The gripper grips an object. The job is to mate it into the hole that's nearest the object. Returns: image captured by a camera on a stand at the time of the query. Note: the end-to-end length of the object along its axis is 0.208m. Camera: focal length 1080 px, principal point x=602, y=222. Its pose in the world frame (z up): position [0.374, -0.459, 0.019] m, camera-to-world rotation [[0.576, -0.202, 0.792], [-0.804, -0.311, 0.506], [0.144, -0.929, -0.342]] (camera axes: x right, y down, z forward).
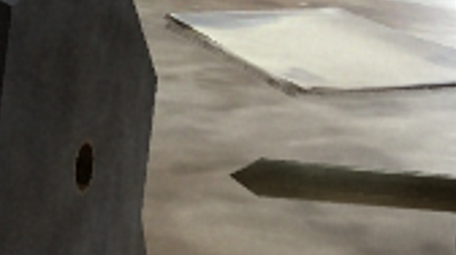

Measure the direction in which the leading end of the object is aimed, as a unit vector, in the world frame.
[-0.70, 0.71, 0.00]
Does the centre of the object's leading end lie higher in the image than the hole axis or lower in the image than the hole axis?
Higher
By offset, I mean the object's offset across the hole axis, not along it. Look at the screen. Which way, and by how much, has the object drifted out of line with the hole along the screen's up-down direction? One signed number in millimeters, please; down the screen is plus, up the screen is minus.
-1 mm
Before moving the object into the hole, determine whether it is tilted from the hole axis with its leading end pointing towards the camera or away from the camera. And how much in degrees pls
5 degrees towards
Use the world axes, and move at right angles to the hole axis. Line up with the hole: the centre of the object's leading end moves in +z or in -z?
+z
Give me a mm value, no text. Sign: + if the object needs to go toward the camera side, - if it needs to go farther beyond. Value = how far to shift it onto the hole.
4
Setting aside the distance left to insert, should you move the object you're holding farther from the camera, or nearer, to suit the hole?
Nearer
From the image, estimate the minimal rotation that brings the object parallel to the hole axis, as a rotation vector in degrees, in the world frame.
[0, 0, -5]
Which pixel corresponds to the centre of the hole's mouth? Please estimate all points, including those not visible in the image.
x=84, y=166
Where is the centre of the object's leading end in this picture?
x=228, y=175
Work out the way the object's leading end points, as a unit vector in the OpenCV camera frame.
[-0.98, -0.08, -0.20]
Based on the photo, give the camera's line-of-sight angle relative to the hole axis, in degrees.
71
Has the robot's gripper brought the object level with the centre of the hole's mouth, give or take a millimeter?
No
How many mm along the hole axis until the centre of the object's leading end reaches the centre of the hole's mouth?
13 mm
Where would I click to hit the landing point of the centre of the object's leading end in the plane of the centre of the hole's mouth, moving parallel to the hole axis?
x=99, y=160
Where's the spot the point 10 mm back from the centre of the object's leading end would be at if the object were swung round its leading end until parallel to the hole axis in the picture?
x=328, y=186
